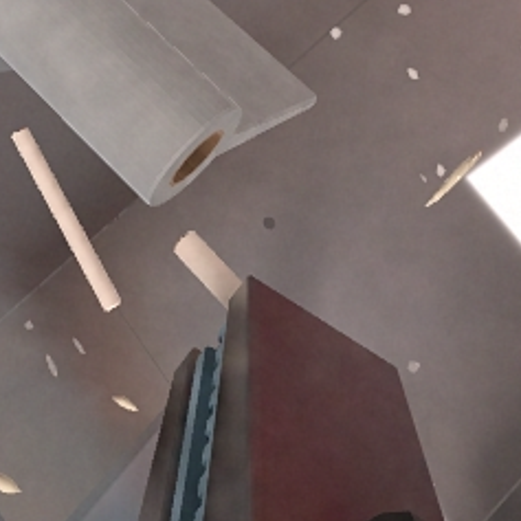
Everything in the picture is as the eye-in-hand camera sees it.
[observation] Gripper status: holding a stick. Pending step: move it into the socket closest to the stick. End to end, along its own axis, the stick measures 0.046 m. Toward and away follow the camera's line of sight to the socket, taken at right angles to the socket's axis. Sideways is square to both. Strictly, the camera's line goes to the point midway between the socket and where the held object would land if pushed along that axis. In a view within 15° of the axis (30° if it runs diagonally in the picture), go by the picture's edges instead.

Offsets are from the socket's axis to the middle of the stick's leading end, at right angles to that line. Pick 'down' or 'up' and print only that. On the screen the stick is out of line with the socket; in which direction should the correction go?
up

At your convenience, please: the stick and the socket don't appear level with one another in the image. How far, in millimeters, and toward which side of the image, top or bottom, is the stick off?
Toward the bottom, 10.0 mm

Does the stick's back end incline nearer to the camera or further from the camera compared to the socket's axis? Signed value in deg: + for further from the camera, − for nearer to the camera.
-8
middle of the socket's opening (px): (197, 157)
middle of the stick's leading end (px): (182, 239)
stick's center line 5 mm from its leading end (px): (205, 264)
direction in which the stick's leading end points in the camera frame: [-0.68, -0.61, 0.42]
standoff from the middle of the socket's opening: 6.5 mm
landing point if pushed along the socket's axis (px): (151, 208)
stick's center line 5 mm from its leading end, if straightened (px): (206, 264)
